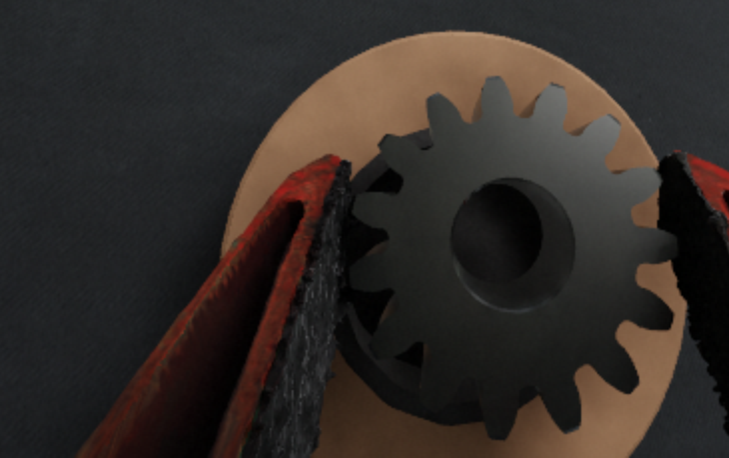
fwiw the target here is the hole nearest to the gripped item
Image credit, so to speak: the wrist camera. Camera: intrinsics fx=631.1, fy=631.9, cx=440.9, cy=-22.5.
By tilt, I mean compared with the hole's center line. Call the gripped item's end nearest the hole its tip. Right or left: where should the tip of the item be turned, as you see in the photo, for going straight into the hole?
left
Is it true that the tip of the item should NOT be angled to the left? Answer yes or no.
no
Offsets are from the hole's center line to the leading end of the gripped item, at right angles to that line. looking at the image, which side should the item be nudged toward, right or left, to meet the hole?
left
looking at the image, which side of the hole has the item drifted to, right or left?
right
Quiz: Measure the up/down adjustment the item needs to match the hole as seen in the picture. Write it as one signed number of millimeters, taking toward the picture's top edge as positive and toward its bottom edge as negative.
-7 mm
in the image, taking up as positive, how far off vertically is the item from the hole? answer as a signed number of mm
+7 mm
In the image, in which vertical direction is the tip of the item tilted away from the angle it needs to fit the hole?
Down
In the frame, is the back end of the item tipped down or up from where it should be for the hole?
up
